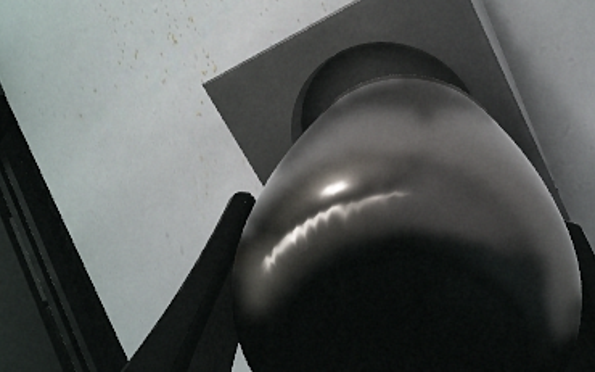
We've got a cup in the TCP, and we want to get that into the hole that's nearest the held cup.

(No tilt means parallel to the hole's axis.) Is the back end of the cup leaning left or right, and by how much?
Right, 6°
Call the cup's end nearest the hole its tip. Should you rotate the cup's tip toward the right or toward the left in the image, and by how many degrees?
Toward the right, 6°
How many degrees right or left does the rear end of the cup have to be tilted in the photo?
6° left.
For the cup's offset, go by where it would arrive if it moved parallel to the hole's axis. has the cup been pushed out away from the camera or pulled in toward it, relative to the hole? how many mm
pushed out away from the camera, 2.4 mm
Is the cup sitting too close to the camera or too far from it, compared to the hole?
Too far
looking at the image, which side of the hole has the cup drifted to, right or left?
right
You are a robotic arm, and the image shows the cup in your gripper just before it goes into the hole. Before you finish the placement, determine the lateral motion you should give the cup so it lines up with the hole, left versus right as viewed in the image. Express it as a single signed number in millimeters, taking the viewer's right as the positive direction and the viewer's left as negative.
-11.2 mm
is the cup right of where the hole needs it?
yes
